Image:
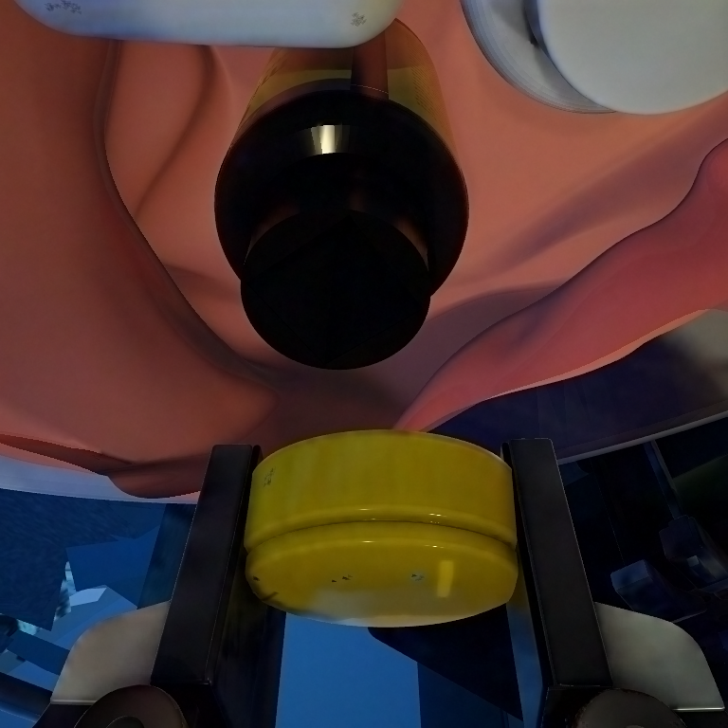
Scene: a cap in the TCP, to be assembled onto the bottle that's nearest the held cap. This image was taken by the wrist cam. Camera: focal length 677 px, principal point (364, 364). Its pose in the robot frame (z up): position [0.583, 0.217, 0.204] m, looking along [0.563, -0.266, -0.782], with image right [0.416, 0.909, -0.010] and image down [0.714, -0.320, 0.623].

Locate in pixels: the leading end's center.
(382, 492)
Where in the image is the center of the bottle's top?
(335, 296)
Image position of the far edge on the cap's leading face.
(377, 538)
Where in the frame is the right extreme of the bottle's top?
(431, 298)
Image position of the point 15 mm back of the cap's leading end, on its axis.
(383, 593)
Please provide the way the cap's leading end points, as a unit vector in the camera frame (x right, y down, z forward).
[0.01, -0.83, 0.56]
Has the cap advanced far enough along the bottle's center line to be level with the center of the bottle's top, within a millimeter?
No
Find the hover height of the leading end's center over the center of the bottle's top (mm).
27 mm
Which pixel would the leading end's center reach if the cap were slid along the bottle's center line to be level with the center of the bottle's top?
(380, 379)
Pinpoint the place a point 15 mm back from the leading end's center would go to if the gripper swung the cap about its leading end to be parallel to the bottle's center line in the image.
(383, 578)
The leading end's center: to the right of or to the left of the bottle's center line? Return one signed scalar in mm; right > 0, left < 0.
8
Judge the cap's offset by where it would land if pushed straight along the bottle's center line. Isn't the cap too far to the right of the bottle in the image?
Yes
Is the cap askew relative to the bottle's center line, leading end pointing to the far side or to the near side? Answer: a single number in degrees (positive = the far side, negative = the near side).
-17.5
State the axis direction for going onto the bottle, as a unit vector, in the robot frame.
[0.00, 0.00, -1.00]
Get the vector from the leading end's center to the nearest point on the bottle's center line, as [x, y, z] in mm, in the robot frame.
[-19.6, 0.4, 0.0]
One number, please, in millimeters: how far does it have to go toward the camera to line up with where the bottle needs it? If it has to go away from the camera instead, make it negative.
+18 mm
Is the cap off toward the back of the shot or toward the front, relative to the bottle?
Toward the back
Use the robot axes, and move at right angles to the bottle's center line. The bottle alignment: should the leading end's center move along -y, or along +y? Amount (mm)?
0 mm
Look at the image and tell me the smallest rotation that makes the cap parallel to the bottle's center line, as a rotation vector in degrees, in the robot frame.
[-7, -16, 0]
